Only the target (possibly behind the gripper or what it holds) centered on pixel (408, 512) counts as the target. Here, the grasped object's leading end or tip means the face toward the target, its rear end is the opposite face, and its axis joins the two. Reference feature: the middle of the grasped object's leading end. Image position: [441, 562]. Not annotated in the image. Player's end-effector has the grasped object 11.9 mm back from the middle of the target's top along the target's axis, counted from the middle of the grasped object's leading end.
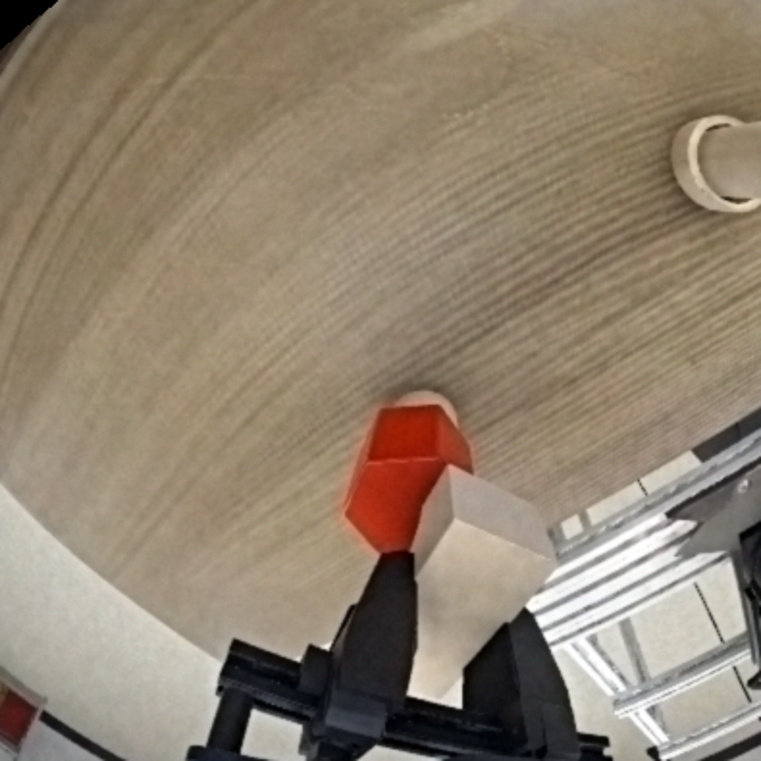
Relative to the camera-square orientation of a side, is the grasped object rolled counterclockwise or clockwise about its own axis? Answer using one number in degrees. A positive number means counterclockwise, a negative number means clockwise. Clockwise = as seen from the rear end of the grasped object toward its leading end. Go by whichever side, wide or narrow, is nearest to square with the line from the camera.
-30
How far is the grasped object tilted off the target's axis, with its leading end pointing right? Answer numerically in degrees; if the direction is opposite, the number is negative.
-1
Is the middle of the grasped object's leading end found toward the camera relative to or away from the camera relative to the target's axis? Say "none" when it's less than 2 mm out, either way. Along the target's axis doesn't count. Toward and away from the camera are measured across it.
Away
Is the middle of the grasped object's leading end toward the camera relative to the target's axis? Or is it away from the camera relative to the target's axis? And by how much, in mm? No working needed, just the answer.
Away, 10.1 mm
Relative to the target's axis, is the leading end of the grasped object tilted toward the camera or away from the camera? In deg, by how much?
Away, 5 deg
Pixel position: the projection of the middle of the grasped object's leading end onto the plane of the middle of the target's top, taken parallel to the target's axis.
[441, 538]
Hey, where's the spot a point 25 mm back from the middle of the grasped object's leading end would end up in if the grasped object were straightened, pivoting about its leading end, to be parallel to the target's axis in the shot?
[442, 625]
